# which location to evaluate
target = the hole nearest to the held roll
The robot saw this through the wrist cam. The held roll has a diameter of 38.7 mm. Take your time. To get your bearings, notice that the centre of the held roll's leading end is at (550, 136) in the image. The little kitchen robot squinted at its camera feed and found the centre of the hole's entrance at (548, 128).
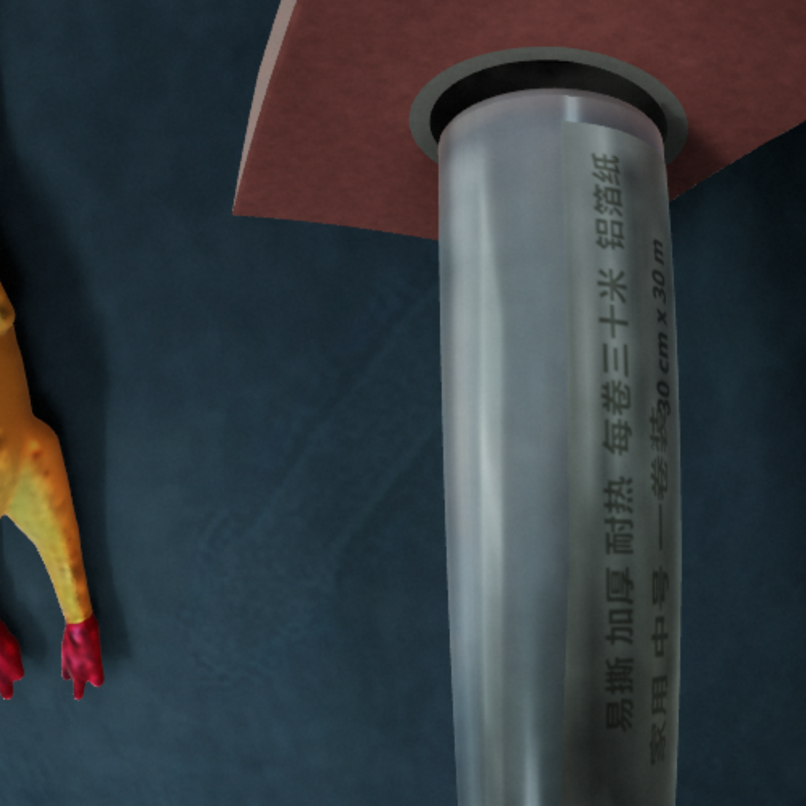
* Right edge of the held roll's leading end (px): (658, 140)
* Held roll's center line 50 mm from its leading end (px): (559, 388)
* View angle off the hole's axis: 53°
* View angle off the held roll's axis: 59°
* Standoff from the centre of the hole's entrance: 3.9 mm
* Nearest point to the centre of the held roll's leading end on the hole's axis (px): (548, 144)
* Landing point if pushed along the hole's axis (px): (550, 121)
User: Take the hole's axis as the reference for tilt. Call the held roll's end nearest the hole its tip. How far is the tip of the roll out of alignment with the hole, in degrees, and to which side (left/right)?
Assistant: 4 degrees, left
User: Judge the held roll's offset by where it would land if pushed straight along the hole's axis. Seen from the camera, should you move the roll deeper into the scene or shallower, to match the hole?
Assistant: Deeper
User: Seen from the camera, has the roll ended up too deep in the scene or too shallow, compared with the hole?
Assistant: Too shallow
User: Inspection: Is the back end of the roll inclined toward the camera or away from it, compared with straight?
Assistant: The back end is inclined 6° away from the camera.
